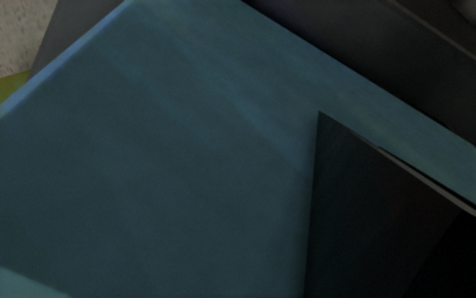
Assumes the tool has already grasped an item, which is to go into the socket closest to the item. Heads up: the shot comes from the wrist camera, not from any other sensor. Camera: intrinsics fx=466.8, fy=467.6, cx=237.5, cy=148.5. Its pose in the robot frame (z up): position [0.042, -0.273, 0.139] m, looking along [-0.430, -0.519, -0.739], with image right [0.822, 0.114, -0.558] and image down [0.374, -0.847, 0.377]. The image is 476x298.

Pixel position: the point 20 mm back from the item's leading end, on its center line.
[237, 265]

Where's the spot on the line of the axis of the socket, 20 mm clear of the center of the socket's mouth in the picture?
[247, 250]

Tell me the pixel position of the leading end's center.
[244, 184]

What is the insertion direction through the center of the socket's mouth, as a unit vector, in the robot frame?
[-0.60, 0.00, -0.80]

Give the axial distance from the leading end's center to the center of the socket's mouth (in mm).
8 mm

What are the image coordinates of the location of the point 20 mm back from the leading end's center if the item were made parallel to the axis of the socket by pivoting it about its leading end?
[252, 268]

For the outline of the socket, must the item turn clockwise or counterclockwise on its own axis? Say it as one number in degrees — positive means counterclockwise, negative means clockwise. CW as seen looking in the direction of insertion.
-0.5

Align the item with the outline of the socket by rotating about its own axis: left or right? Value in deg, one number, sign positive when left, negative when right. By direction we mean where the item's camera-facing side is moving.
-0.5

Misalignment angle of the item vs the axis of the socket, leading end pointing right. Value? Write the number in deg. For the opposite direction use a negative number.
5.8

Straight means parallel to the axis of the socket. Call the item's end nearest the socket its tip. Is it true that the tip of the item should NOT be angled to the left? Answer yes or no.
no

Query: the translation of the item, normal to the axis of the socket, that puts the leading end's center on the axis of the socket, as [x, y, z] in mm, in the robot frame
[0.2, -4.2, -0.2]

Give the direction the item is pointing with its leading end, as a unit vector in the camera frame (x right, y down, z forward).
[0.06, -0.50, 0.86]

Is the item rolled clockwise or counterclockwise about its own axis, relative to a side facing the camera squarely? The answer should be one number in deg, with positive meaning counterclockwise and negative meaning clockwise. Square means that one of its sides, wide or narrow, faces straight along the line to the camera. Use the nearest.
-27.0

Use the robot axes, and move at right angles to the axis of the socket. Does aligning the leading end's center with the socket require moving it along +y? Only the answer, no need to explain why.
no

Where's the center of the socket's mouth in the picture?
[241, 178]

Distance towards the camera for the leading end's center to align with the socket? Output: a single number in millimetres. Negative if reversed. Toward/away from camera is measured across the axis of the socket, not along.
-4

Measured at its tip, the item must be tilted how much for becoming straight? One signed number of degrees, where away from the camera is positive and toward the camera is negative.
-2.2°

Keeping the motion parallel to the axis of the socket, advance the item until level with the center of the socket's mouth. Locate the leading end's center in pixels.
[242, 159]

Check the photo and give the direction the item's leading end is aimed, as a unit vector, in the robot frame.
[-0.51, -0.02, -0.86]
